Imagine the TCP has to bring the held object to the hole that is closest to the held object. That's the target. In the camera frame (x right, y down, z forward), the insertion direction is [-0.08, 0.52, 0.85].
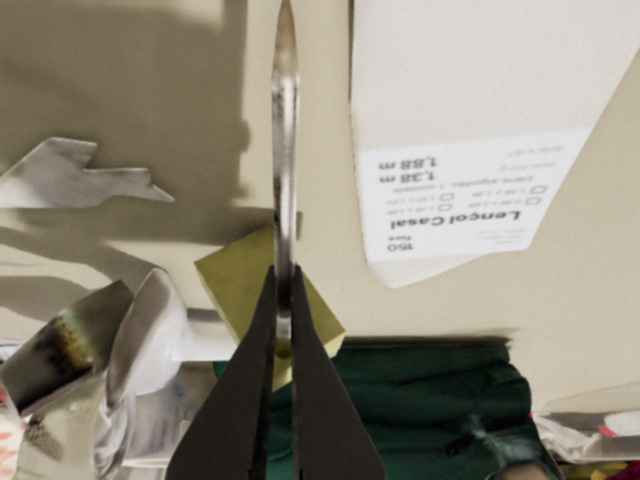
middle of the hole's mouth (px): (284, 347)
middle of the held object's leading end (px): (284, 333)
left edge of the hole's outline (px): (273, 347)
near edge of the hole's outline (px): (284, 358)
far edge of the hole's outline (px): (284, 336)
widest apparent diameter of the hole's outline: 23 px
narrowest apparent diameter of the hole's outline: 22 px
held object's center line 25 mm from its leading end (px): (284, 293)
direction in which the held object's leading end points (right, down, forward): [-0.06, 0.74, 0.67]
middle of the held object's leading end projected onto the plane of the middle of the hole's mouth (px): (283, 349)
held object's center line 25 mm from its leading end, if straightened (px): (285, 310)
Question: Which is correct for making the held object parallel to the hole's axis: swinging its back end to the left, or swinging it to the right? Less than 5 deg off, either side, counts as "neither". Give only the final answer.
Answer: neither
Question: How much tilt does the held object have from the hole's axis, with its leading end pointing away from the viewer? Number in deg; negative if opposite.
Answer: -17
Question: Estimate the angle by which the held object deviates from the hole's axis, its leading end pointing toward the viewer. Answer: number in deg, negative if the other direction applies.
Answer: 17
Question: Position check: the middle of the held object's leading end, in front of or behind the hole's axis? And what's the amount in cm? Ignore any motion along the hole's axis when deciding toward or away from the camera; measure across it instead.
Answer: 0.1 cm in front
